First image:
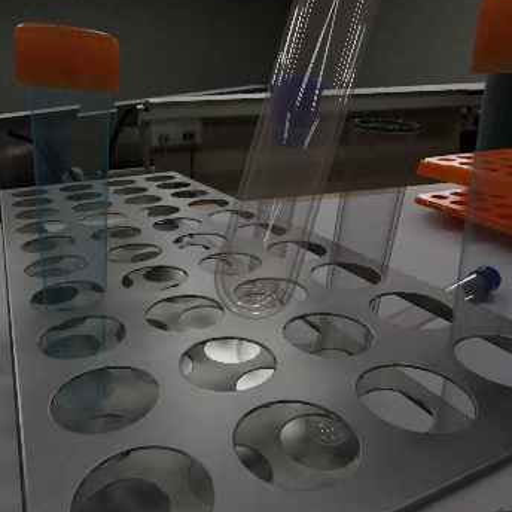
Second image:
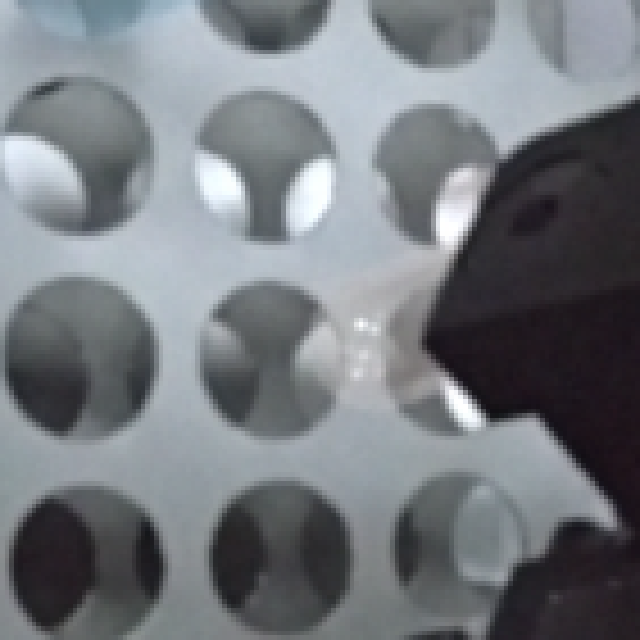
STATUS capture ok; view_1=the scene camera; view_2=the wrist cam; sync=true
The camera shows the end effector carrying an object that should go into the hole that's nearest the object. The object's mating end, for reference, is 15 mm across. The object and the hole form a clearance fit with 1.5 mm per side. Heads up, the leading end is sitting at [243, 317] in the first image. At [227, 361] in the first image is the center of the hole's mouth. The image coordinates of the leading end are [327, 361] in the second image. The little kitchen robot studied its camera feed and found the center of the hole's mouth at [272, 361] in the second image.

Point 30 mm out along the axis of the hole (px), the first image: [223, 209]
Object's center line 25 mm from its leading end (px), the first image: [281, 186]
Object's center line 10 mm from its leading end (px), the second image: [394, 335]
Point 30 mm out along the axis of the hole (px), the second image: [378, 336]
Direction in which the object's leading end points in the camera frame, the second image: [-0.82, 0.35, 0.45]
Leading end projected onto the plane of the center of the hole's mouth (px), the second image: [297, 367]
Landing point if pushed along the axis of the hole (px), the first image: [243, 359]
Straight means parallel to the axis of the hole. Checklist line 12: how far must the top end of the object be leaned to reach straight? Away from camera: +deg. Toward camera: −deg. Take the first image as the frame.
-24°
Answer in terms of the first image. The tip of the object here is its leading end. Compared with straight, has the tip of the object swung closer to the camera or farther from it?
closer
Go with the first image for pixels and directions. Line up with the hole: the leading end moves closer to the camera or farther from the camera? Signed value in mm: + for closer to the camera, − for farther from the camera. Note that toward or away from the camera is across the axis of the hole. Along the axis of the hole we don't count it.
0.7
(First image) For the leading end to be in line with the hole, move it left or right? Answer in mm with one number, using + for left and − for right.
3.1
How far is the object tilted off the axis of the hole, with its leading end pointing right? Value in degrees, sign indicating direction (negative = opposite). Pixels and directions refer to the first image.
-17
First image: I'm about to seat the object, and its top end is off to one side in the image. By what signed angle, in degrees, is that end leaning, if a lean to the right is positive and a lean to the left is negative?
17°
